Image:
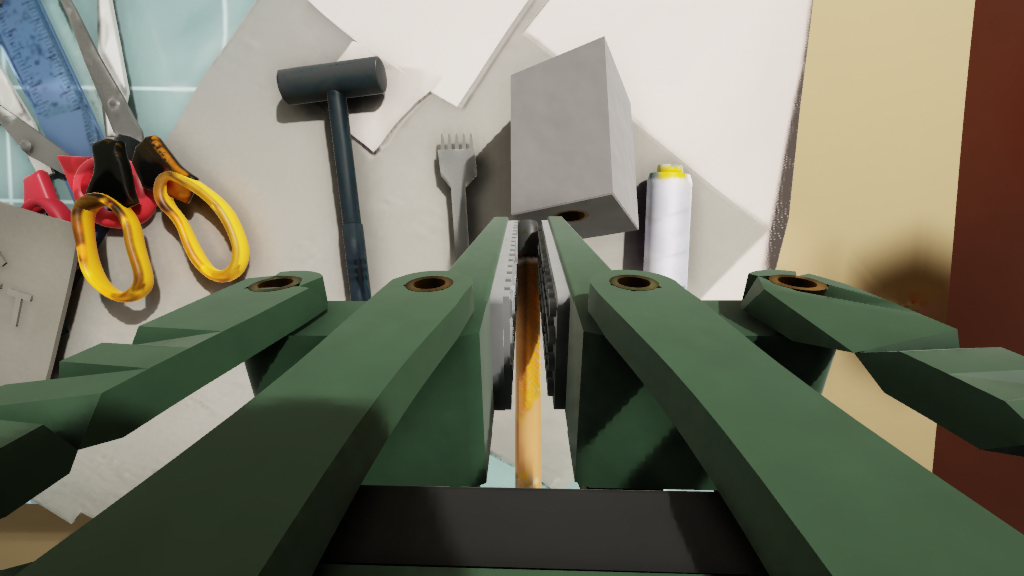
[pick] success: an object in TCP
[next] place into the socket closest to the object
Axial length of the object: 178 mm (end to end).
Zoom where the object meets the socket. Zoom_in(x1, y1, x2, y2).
zoom_in(470, 110, 700, 340)
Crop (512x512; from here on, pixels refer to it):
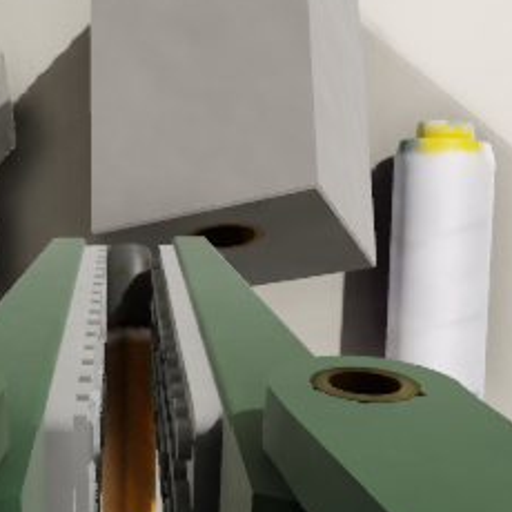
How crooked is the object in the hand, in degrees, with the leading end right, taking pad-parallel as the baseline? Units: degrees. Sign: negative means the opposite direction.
0
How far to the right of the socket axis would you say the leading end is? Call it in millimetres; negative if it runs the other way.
-15
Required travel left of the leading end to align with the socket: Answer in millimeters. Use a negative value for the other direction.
-15
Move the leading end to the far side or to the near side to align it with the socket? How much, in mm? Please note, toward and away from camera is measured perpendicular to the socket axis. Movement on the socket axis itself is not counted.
Far side, 15 mm
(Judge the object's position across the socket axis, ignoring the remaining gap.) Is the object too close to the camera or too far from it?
Too close
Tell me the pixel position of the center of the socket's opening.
[223, 237]
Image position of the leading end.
[128, 250]
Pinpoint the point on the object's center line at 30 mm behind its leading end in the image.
[128, 443]
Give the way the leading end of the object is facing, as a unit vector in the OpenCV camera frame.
[0.01, -0.98, 0.18]
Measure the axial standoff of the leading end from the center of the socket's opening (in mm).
7 mm
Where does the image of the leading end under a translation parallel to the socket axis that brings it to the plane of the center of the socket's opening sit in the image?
[127, 206]
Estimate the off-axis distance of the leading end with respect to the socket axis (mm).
22 mm
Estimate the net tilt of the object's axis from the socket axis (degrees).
1 deg
